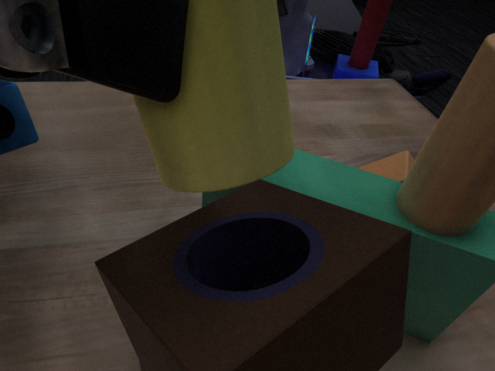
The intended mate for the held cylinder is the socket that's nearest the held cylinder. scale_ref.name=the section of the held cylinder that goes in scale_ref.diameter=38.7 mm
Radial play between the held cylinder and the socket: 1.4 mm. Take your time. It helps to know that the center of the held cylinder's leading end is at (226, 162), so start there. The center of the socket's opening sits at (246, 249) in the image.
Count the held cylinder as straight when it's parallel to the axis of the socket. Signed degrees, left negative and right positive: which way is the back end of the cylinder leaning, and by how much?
-2.2°
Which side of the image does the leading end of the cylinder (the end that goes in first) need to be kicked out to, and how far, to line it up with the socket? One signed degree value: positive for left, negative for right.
2.2°
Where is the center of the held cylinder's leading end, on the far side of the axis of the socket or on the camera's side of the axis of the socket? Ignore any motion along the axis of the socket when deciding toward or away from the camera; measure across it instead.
camera's side
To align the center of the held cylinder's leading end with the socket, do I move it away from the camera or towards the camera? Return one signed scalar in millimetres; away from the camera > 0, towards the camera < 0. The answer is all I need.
3.6
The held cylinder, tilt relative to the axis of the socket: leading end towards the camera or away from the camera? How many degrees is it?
1.9° towards
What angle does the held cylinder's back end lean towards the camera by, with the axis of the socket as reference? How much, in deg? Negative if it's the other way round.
-1.9
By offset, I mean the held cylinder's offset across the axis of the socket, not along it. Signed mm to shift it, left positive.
-1.0 mm
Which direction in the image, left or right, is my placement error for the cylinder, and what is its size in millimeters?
Left, 1.0 mm
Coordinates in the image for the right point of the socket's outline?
(308, 237)
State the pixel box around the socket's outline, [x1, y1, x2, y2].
[186, 217, 310, 291]
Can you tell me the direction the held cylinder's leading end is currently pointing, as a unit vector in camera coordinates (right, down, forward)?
[0.22, 0.85, 0.47]
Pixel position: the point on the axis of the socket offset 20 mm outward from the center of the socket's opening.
(236, 196)
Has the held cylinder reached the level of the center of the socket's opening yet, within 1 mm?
no
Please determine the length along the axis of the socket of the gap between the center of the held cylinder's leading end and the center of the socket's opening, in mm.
32.7
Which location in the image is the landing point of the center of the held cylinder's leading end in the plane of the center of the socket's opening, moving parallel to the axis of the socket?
(244, 256)
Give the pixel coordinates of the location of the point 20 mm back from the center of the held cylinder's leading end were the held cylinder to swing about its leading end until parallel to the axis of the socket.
(211, 89)
